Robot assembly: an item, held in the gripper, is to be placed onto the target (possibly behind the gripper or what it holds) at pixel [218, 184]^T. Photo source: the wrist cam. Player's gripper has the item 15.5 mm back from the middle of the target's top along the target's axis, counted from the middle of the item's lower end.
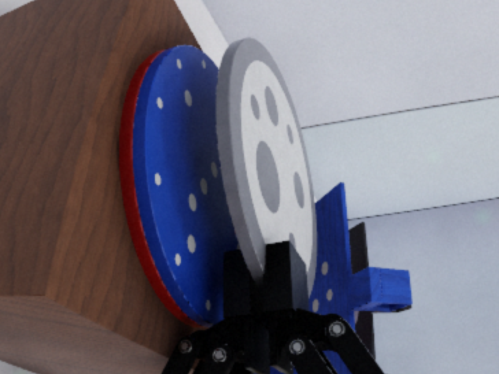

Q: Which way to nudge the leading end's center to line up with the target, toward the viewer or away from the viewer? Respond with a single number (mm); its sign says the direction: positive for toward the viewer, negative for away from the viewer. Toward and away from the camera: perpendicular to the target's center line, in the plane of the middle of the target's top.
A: 11.3
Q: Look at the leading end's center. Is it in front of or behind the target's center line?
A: Behind
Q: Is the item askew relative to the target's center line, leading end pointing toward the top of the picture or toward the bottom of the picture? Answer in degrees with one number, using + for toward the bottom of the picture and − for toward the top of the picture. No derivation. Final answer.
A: 1
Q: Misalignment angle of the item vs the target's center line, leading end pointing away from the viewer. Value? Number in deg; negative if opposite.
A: 1
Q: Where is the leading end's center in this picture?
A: (272, 173)
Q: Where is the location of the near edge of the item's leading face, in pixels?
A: (222, 181)
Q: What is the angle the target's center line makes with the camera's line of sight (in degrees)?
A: 69°
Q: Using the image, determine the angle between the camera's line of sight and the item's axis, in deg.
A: 74°
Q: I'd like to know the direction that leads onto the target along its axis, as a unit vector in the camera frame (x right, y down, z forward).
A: [-0.94, 0.14, 0.30]
